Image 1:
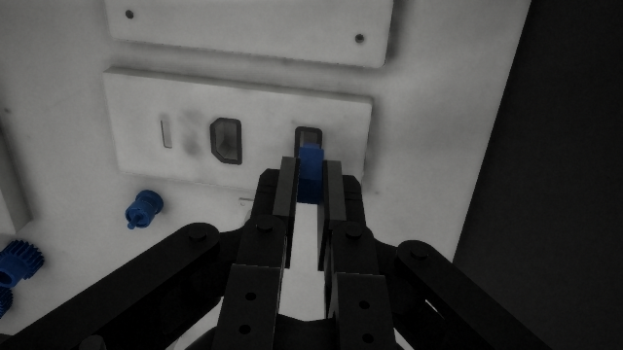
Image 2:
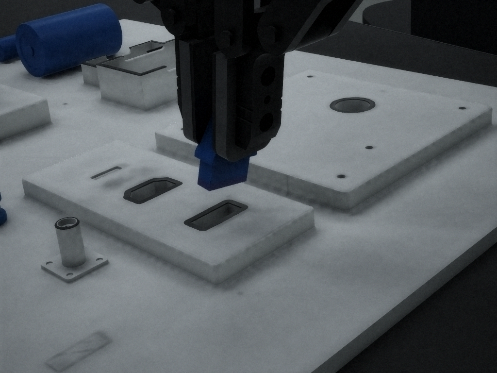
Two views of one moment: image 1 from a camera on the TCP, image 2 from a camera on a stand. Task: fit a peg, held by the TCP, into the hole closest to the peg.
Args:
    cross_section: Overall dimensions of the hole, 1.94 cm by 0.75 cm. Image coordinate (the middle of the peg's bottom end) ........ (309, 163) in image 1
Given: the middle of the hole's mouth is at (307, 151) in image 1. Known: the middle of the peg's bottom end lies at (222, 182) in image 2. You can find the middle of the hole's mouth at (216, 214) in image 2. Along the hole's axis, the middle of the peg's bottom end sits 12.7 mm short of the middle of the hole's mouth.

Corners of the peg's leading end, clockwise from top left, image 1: (303, 142), (319, 143), (314, 184), (299, 182)
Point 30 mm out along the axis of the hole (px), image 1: (295, 189)
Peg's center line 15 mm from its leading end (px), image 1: (309, 178)
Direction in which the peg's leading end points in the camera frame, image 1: [0.00, -0.40, 0.92]
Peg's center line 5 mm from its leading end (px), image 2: (223, 169)
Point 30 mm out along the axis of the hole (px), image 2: (208, 137)
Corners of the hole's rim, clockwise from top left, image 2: (189, 222), (227, 202), (242, 207), (203, 228)
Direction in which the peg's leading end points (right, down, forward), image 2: [-0.14, 0.90, 0.41]
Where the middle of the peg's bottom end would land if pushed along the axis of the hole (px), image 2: (225, 214)
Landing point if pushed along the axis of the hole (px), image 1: (313, 148)
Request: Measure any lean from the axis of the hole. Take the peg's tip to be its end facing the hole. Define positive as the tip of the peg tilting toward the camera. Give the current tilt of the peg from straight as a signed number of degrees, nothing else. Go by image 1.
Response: -11
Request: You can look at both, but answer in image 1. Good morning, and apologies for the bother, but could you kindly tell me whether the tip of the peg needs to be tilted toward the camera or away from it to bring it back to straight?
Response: Toward
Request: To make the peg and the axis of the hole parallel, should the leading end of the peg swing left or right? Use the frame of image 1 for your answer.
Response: Right
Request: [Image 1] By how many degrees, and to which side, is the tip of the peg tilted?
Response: 6° to the left
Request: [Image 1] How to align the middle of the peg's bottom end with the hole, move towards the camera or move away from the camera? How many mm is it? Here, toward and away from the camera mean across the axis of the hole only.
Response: 2.4 mm away
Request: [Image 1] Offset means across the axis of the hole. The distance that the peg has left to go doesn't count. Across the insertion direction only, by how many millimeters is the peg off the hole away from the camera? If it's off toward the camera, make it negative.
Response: -2.4 mm
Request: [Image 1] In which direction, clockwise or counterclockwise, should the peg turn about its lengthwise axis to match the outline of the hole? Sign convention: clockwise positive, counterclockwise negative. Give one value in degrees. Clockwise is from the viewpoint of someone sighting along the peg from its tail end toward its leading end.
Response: -2
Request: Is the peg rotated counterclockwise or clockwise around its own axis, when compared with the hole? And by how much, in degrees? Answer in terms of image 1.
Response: 2° clockwise
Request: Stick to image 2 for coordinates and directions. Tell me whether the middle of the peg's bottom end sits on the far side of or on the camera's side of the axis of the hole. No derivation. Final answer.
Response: Camera's side
